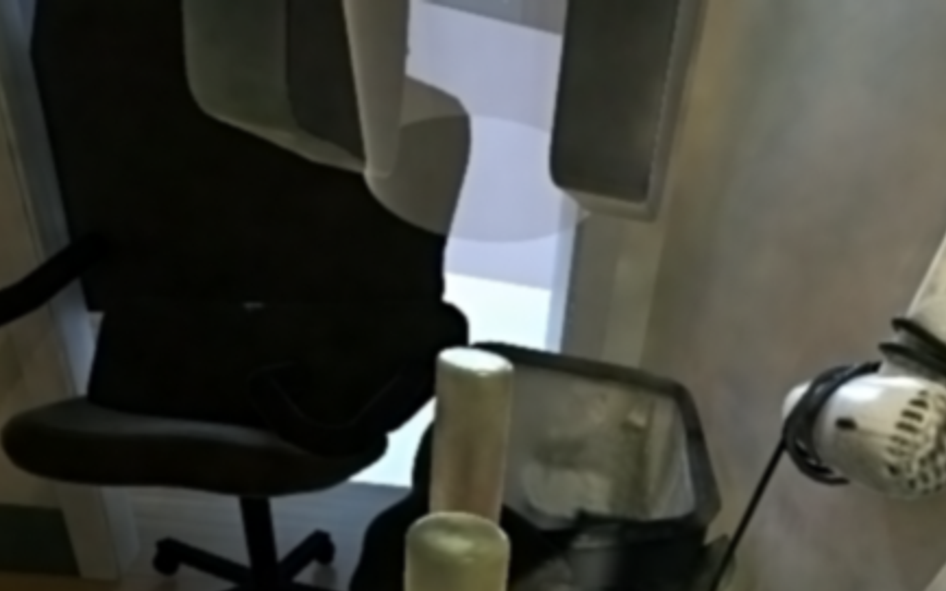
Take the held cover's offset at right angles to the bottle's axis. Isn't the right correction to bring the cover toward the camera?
Yes
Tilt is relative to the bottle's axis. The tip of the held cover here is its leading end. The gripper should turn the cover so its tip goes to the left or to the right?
So the tip goes to the left.
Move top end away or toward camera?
away
